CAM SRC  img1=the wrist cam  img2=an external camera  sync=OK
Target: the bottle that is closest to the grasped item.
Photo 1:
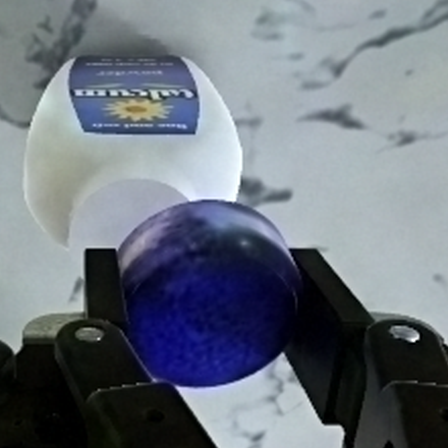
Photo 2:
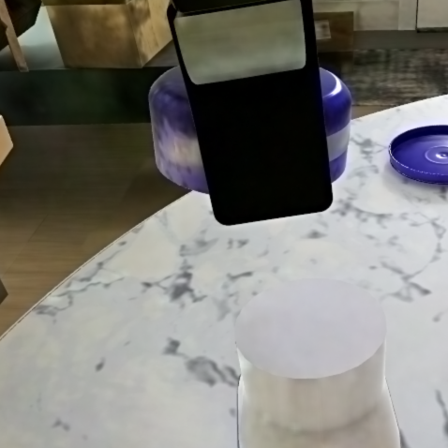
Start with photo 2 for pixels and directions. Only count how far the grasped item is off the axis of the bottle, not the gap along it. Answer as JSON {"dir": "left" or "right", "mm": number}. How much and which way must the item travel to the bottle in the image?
{"dir": "right", "mm": 8.5}
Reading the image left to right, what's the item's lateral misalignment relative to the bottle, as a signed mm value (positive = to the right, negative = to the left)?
-8.5 mm
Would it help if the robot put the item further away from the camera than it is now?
No
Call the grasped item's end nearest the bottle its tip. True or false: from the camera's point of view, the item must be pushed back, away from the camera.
False
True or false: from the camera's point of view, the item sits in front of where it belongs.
False
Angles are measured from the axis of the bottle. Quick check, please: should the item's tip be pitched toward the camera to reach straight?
No
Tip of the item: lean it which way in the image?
Right
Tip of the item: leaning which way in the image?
Left
